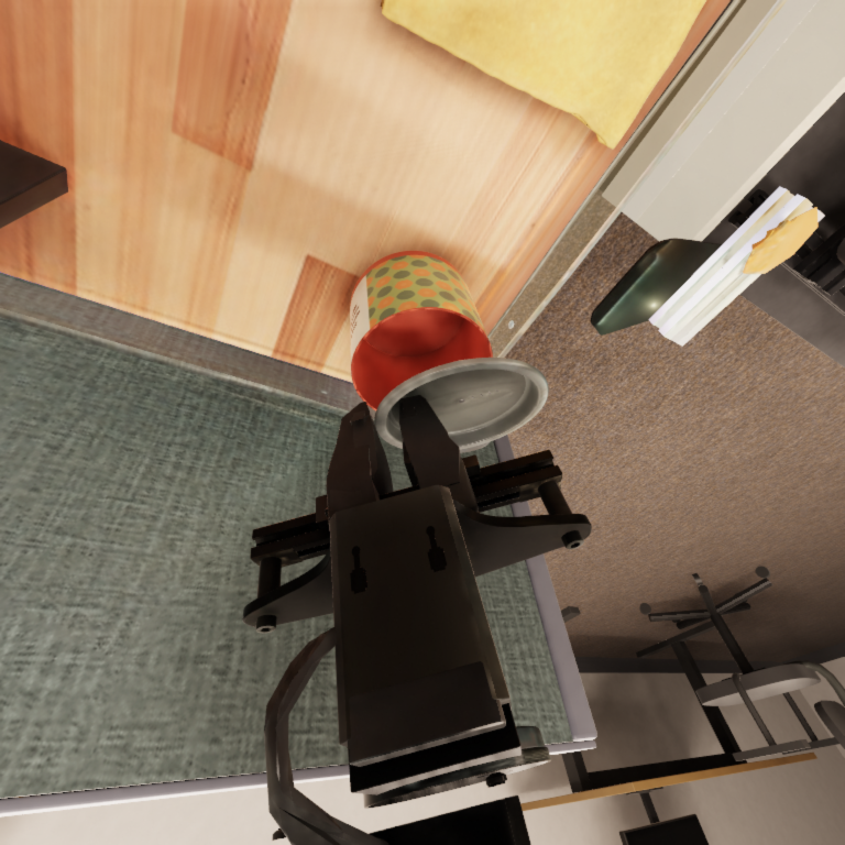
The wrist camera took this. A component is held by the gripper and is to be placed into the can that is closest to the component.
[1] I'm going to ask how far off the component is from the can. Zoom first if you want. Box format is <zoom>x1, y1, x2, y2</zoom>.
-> <zoom>250, 180, 610, 540</zoom>
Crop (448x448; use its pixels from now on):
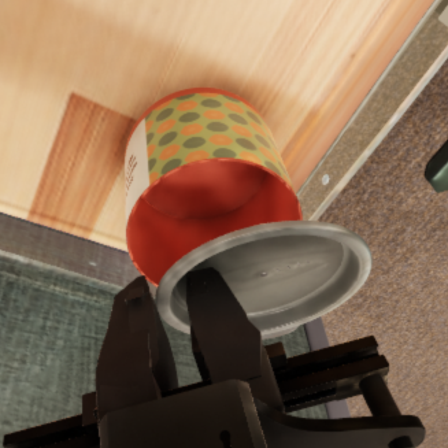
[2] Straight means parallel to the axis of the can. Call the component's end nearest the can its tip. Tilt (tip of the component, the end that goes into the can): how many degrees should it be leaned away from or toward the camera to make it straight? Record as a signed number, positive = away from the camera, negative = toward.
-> 16°
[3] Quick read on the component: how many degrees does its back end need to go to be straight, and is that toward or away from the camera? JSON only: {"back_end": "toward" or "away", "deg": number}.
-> {"back_end": "toward", "deg": 16}
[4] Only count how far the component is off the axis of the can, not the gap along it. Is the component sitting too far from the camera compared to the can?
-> No
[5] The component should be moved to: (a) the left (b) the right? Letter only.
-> a
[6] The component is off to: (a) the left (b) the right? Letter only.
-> b
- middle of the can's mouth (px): (215, 237)
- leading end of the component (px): (259, 273)
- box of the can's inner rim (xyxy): [129, 162, 299, 297]
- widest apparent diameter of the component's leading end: 182 px
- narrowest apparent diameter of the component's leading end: 89 px
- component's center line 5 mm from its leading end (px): (263, 287)
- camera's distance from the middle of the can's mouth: 18.8 cm
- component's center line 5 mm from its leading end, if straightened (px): (262, 284)
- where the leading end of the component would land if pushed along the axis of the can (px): (244, 218)
